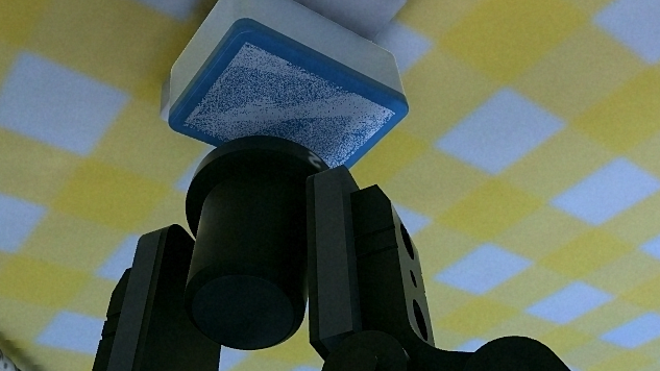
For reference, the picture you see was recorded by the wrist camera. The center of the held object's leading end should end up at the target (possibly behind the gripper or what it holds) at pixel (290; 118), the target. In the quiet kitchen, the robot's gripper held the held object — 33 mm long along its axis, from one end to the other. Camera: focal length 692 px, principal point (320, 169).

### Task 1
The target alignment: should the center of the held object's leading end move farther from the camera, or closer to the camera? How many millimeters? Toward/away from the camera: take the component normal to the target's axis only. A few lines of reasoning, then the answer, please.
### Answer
Leading end at (267, 197), target at (290, 118)
Gap along the axis ≈ 13.6 mm
Pushed straight on, it lands at (263, 148)
Its miss has a component of 27.6 px farther from the camera
Scale that way ≈ 3.22 px/mm
Offset = 27.6 / 3.22 = 8.6 mm
Final answer: 8.6 mm closer
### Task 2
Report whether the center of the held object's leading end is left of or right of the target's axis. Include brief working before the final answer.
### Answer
Leading end at (267, 197), target at (290, 118)
Gap along the axis ≈ 13.6 mm
Pushed straight on, it lands at (263, 148)
Its miss has a component of 29.8 px left
Scale that way ≈ 4.7 px/mm
Offset = 29.8 / 4.7 = 6.3 mm
Final answer: left
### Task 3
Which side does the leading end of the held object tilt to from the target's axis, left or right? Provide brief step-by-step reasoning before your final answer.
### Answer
Leading end at (267, 197)
30 mm back along its center line: (245, 300)
If it were straight, that would be at (276, 330)
The difference has a component of 26.2 px left
At about 5.8 px/mm, that's 26.2 / 5.8 = 4.5 mm
Its tail end leans asin(4.5 / 30) = 9° that way, so its leading end points right
Final answer: right
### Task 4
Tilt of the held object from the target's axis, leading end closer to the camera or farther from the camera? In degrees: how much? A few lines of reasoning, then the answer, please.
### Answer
If it were straight, the held object would be seen about 52° from end-on
It's seen about 36° from end-on
Its tail end leans 52 - 36 = 16° closer to the camera, so its leading end points farther from the camera
Final answer: 16° farther
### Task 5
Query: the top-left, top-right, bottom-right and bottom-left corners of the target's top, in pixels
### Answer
(240, 23), (416, 108), (328, 191), (161, 129)
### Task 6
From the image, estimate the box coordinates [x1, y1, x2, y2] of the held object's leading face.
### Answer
[191, 132, 342, 255]
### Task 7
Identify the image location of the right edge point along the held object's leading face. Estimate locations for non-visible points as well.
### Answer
(342, 197)
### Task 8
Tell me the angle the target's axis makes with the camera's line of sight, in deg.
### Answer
46
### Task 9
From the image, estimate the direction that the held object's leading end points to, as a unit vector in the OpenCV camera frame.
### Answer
[0.05, -0.54, 0.84]
